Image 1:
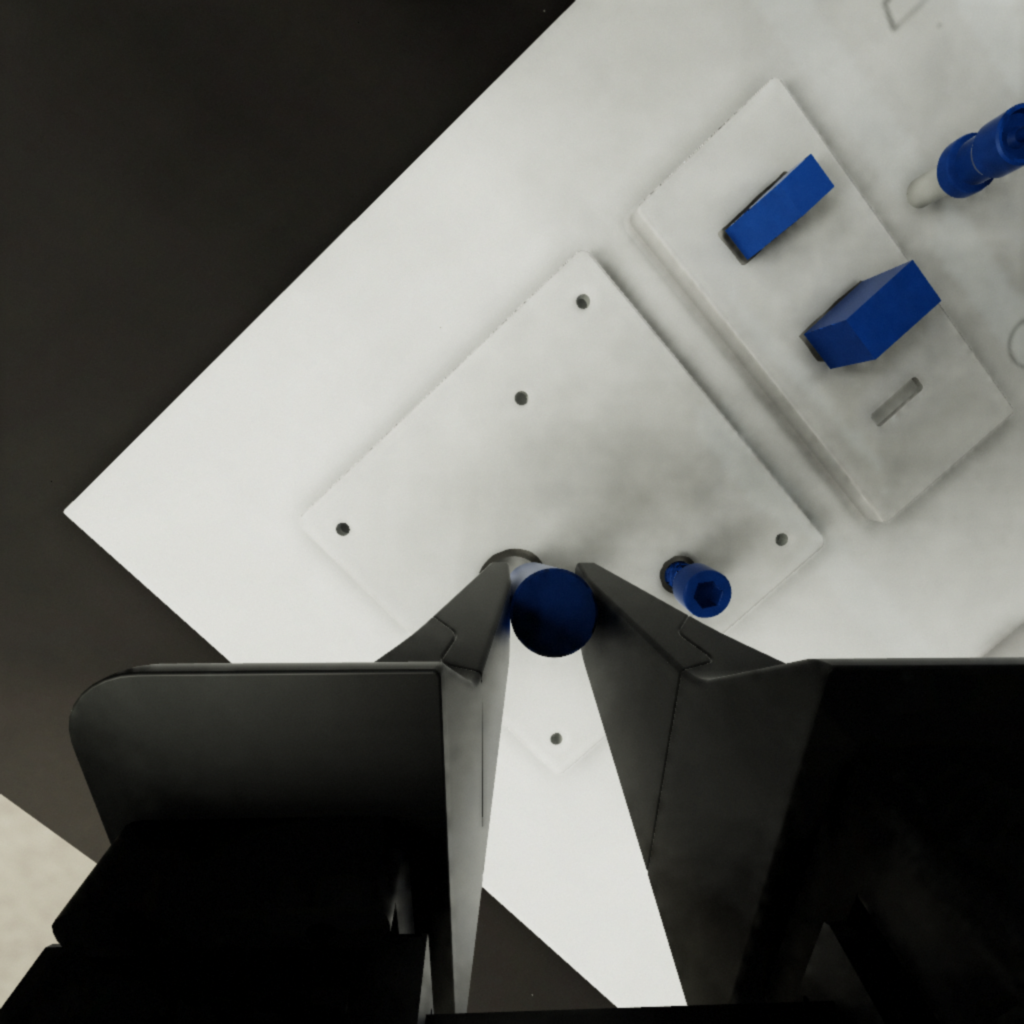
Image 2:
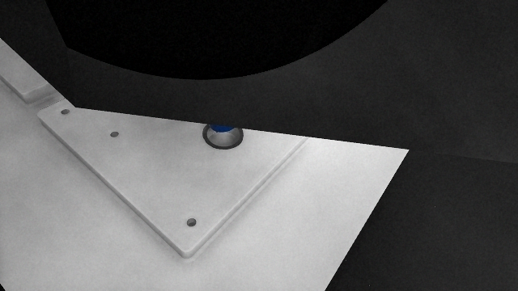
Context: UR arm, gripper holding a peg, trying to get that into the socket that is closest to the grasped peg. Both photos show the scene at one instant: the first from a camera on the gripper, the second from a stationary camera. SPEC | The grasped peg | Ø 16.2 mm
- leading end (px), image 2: (224, 121)
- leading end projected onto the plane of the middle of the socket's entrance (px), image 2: (223, 126)
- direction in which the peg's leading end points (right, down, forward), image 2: [0.10, 0.61, 0.79]
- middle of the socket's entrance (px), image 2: (223, 133)
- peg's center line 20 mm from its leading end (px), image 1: (539, 597)
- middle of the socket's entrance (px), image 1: (513, 585)
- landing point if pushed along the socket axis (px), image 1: (531, 586)
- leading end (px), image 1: (532, 590)
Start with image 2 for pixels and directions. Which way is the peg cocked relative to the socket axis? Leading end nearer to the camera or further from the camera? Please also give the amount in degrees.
further, 2 degrees
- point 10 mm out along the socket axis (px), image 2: (224, 120)
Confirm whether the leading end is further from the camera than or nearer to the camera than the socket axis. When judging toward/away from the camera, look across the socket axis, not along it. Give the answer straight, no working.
further
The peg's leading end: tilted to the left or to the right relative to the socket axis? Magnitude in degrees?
right, 13 degrees
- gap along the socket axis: 4 mm
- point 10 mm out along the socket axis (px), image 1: (515, 595)
